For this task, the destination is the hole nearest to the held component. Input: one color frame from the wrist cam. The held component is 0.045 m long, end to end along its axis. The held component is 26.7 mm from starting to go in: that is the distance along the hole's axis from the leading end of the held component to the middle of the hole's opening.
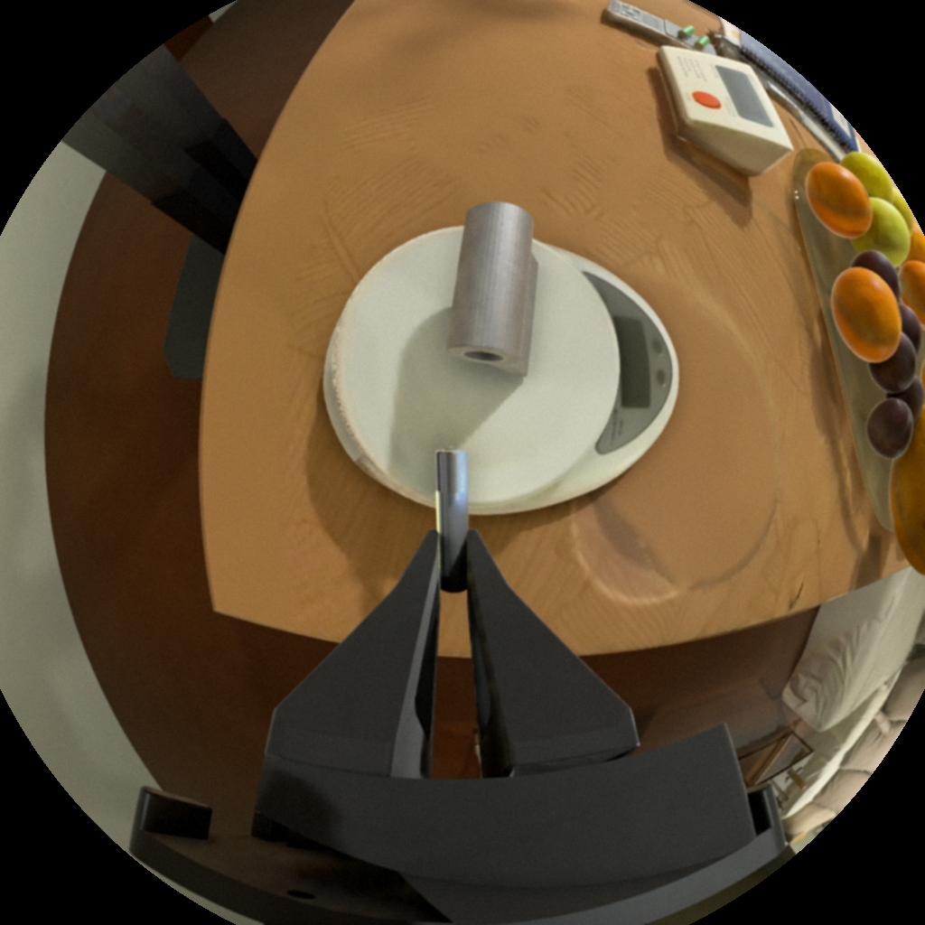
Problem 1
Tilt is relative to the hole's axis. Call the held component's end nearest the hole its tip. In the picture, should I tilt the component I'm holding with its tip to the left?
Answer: No
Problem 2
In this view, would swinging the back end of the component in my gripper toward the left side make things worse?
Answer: No
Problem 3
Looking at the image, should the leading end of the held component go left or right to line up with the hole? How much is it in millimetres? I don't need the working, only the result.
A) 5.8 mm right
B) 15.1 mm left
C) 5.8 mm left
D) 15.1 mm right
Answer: A
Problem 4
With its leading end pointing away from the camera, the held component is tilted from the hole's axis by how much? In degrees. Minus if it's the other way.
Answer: 0
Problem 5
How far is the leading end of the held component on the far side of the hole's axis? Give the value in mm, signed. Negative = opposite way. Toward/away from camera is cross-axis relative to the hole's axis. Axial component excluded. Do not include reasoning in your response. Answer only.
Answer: 6.0
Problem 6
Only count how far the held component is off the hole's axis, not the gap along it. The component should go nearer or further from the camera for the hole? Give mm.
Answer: Nearer, 6.0 mm.
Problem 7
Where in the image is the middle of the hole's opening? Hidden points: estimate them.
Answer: (482, 356)
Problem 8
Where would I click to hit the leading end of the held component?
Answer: (450, 446)
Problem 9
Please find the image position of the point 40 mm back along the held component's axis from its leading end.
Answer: (452, 573)
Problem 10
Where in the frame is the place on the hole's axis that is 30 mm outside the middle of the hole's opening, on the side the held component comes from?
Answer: (469, 462)
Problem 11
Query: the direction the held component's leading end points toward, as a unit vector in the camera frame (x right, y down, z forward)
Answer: [-0.01, -0.99, -0.10]
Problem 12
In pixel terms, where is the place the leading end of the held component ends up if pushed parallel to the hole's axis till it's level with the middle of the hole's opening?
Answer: (462, 357)
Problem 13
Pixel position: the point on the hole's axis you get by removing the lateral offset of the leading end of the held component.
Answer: (470, 450)
